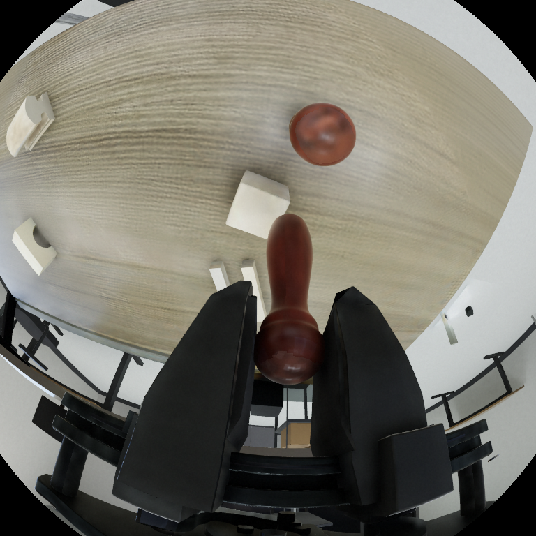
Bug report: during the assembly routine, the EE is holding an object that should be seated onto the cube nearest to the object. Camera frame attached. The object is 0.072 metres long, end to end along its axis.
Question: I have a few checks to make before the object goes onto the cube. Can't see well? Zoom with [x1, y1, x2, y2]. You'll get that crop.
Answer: [210, 90, 470, 350]
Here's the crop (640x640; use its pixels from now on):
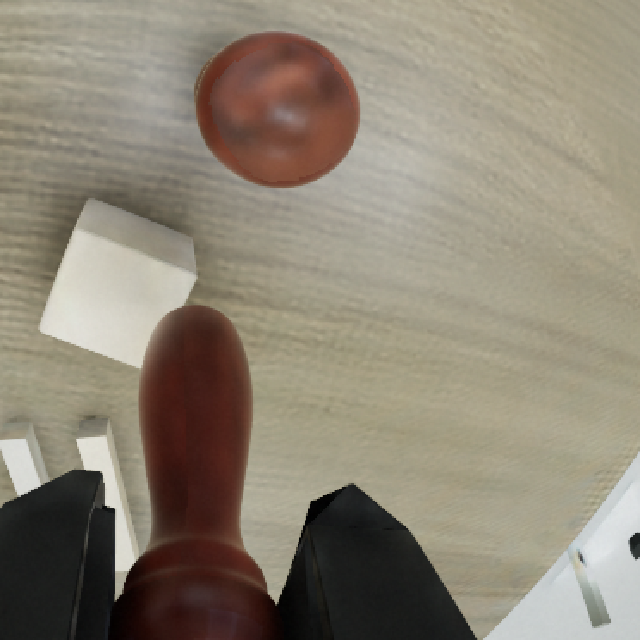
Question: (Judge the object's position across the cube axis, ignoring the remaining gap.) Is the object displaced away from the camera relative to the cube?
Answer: No
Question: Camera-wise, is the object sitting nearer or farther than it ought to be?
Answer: nearer
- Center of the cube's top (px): [114, 304]
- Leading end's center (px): [195, 343]
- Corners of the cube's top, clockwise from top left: [74, 227], [199, 276], [149, 374], [36, 332]
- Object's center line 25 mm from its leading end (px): [195, 419]
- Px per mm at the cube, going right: 4.3
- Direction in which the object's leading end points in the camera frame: [0.07, -0.60, 0.80]
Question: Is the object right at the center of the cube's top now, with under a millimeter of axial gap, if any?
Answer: No
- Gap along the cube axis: 24 mm
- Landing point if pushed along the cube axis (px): [191, 293]
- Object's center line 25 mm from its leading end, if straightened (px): [200, 422]
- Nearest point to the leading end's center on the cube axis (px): [103, 356]
